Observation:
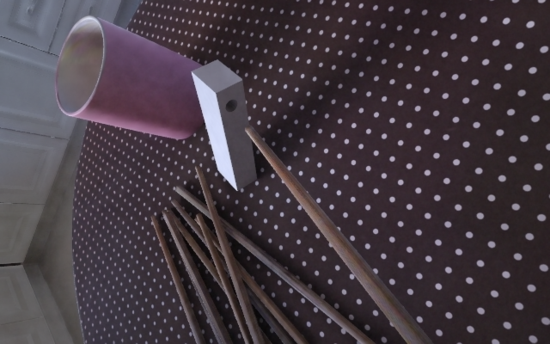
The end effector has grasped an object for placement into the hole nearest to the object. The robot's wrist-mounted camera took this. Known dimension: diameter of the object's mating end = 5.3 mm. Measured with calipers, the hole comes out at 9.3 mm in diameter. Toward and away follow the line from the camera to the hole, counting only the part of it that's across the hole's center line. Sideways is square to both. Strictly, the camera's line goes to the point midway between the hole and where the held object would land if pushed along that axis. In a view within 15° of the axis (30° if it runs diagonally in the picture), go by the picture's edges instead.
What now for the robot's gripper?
Tilt the object's back end 6 degrees toward the top of the picture and 6 degrees away from the viewer, pivoting on its leading end. Move the object 4 mm toward the top of the picture and 2 mm away from the viewer. Then guide it straight in.

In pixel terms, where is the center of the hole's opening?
[231, 105]

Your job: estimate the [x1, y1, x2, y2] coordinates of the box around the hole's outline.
[225, 99, 237, 112]

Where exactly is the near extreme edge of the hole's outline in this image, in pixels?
[227, 102]

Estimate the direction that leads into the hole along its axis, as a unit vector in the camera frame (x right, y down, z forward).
[-0.61, -0.58, 0.53]

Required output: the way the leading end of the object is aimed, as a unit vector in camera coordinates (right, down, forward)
[-0.49, -0.63, 0.60]

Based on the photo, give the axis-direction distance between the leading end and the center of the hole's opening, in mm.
25 mm

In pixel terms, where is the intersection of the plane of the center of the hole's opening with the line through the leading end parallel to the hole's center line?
[226, 108]

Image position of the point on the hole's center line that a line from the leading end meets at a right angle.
[253, 125]

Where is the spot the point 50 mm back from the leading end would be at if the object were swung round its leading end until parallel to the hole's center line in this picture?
[301, 176]
